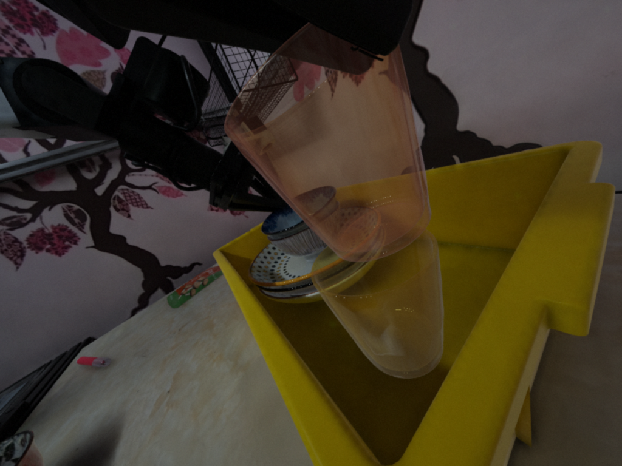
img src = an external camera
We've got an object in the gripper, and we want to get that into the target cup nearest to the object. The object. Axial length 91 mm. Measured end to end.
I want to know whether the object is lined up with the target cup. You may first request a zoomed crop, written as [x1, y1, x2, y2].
[230, 0, 610, 380]
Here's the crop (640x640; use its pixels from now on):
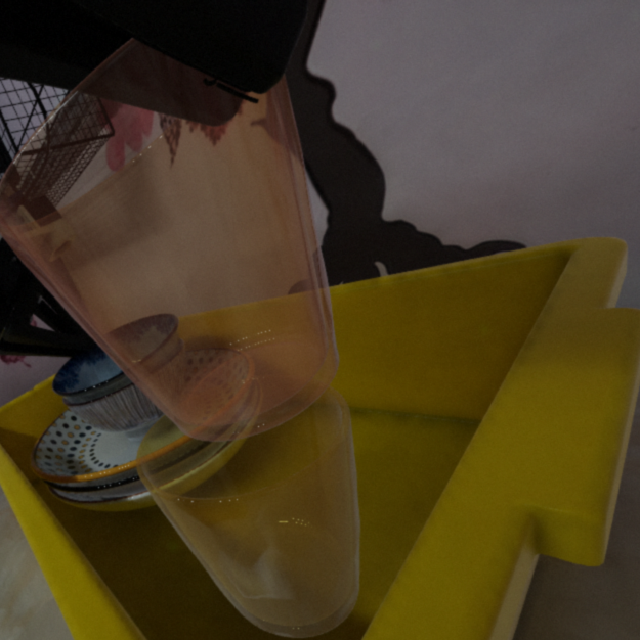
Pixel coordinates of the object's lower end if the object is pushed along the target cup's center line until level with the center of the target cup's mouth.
[259, 417]
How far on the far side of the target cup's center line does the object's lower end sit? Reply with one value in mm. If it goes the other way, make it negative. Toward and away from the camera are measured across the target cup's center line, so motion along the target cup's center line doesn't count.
-1.3
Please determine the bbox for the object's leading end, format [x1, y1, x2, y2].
[176, 337, 340, 444]
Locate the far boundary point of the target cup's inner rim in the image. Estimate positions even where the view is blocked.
[217, 387]
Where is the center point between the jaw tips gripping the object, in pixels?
[246, 70]
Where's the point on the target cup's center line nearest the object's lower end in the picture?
[216, 394]
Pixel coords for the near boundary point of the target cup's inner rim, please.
[247, 492]
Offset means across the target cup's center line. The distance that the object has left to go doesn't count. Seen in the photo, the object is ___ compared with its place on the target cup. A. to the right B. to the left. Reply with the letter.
A
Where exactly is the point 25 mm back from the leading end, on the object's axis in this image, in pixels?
[218, 331]
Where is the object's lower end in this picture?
[247, 385]
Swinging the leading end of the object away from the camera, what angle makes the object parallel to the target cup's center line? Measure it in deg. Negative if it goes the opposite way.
-4
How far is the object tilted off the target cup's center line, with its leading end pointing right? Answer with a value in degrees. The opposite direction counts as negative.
8
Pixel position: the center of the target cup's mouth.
[228, 425]
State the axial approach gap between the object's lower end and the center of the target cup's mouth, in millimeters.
14.9
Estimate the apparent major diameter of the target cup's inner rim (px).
208
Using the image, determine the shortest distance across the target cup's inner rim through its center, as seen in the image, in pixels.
108
